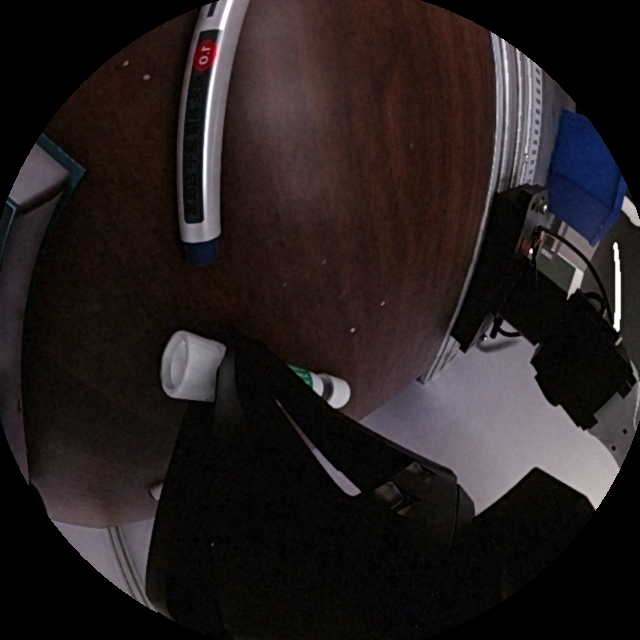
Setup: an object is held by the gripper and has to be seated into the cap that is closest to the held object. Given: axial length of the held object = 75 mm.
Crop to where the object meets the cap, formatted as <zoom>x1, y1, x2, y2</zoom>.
<zoom>280, 340, 380, 440</zoom>
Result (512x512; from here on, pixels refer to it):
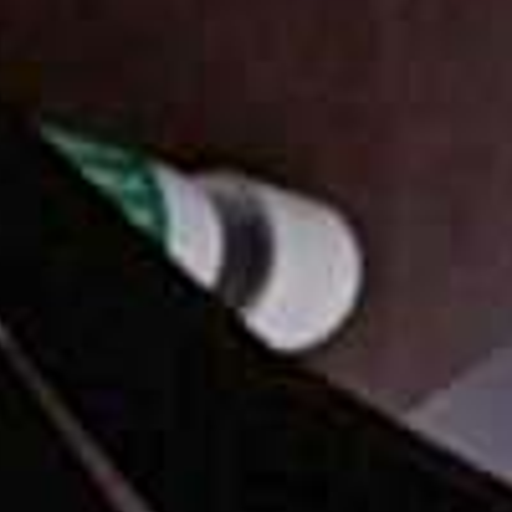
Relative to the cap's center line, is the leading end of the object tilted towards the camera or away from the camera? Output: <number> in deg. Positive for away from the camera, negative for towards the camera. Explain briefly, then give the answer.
Leading end at x=160, y=245
10 mm back along its center line: x=106, y=239
If it were straight, that would be at x=101, y=233
The difference has a component of 6.2 px towards the camera
At about 8.46 px/mm, that's 6.2 / 8.46 = 0.7 mm
Its back end leans asin(0.7 / 10) = 4° that way, so its leading end points away from the camera
Answer: 4
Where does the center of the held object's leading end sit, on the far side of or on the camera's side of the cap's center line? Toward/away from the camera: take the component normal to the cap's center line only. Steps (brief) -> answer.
Leading end at x=160, y=245, cap at x=199, y=254
Gap along the axis ≈ 11.2 mm
Pushed straight in, it lands at x=217, y=257
Its miss has a component of 19.2 px towards the camera
Scale that way ≈ 7.74 px/mm
Offset = 19.2 / 7.74 = 2.5 mm
Answer: camera's side
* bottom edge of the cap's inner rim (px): x=183, y=328
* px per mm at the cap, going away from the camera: 7.7
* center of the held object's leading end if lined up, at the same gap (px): x=140, y=241
